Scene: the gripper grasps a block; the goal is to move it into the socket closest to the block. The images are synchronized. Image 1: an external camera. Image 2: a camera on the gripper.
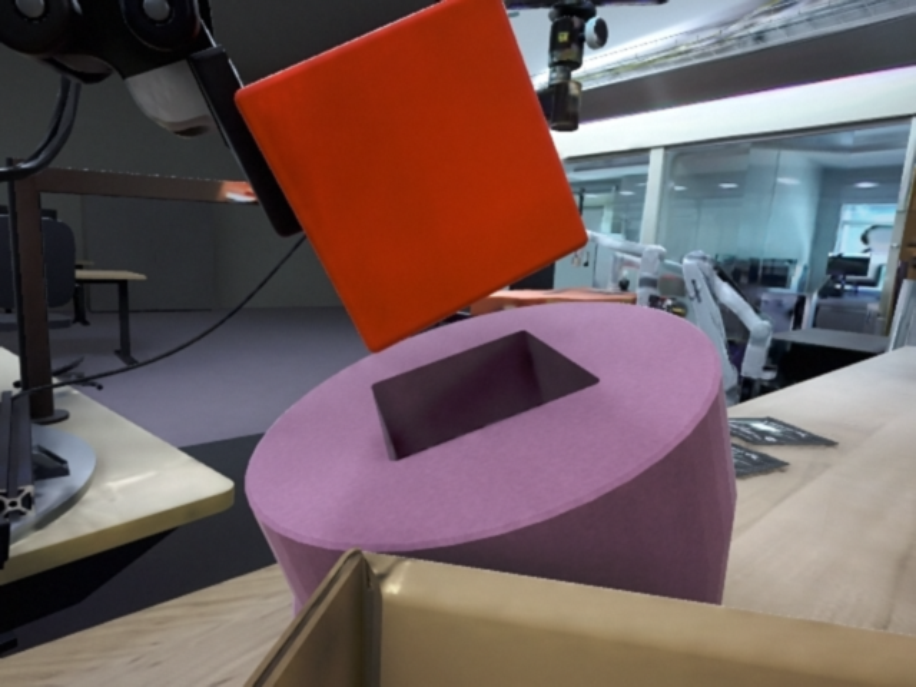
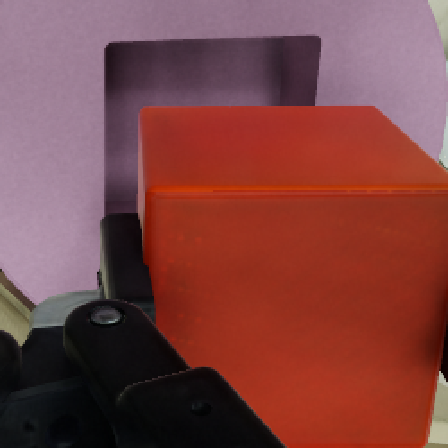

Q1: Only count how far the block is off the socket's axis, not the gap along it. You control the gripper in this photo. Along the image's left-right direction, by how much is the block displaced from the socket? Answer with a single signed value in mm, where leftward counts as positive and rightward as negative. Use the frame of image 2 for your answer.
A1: -3.0 mm

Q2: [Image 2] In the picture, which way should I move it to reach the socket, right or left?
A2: left

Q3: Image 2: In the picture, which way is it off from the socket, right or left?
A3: right

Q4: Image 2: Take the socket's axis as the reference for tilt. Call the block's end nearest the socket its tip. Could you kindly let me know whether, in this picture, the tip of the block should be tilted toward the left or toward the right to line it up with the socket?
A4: The tip should be tilted toward the left.

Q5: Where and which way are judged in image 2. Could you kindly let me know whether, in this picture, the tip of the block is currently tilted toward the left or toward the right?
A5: The tip is tilted toward the right.

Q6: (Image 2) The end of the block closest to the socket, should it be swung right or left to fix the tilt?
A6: It should be swung left.

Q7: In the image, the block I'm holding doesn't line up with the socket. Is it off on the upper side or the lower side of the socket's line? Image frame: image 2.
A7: lower

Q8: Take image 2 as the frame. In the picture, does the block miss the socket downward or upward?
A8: It misses downward in the picture.

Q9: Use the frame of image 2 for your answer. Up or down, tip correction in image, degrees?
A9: Up 2°

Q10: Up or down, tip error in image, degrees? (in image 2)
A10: Down 2°

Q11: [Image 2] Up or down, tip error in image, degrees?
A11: Down 2°
